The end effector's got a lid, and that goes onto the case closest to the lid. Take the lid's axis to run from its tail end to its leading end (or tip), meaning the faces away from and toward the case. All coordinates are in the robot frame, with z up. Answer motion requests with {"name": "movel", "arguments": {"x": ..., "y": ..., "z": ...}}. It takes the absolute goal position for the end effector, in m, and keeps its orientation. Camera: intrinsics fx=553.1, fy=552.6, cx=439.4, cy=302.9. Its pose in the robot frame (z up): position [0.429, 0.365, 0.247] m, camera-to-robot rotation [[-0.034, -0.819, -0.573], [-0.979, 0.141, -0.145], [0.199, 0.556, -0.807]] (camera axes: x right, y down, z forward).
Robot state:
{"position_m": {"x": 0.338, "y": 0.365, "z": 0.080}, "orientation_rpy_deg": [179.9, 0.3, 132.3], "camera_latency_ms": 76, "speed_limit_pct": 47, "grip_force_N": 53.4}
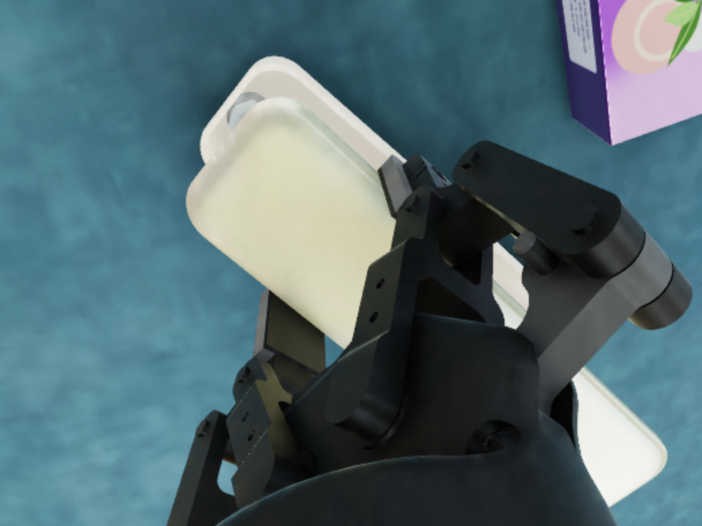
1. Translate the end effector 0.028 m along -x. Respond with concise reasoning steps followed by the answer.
Now at {"x": 0.338, "y": 0.365, "z": 0.080}
Move by {"x": -0.028, "y": 0.000, "z": 0.000}
x: 0.338 - 0.028 = 0.310
y: 0.365 + 0.000 = 0.365
z: 0.080 + 0.000 = 0.080
=> {"name": "movel", "arguments": {"x": 0.310, "y": 0.365, "z": 0.080}}

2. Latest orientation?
[179.9, 0.3, 132.3]
